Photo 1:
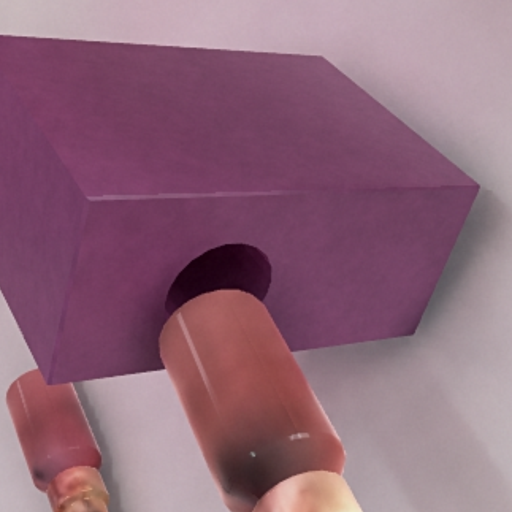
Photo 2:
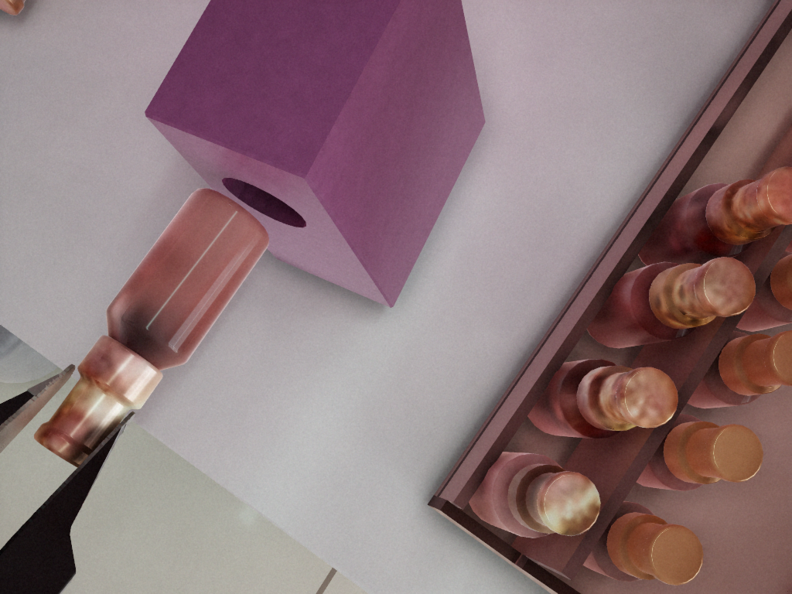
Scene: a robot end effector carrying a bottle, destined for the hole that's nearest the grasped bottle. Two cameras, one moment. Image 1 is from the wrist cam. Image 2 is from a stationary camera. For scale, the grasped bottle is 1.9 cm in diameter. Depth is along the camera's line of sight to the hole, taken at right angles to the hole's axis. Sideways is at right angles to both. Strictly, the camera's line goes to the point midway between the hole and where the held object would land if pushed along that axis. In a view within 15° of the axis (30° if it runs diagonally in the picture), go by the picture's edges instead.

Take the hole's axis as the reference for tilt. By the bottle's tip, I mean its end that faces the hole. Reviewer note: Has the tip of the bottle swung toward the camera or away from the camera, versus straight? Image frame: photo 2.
The tip has swung 2° away from the camera.
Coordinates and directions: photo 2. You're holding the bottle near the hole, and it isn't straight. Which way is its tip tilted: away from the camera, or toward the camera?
away
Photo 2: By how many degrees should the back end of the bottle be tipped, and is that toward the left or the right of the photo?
7°, toward the right.
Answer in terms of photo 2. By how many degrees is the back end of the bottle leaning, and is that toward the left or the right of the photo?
7°, toward the left.
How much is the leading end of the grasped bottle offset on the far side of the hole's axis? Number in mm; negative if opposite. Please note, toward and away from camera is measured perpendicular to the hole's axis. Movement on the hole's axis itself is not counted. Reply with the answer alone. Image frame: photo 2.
-2
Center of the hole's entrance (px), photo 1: (219, 292)
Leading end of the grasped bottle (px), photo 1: (210, 326)
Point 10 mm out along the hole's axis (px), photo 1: (247, 328)
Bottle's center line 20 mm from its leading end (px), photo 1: (255, 418)
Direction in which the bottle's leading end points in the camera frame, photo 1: [-0.36, -0.63, 0.68]
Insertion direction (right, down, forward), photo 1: [-0.47, -0.57, 0.68]
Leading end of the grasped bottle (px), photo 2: (235, 212)
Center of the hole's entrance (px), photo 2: (264, 203)
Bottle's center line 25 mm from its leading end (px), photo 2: (164, 310)
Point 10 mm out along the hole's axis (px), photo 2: (242, 244)
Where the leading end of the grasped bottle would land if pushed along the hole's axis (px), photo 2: (247, 191)
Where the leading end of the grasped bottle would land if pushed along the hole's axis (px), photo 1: (197, 307)
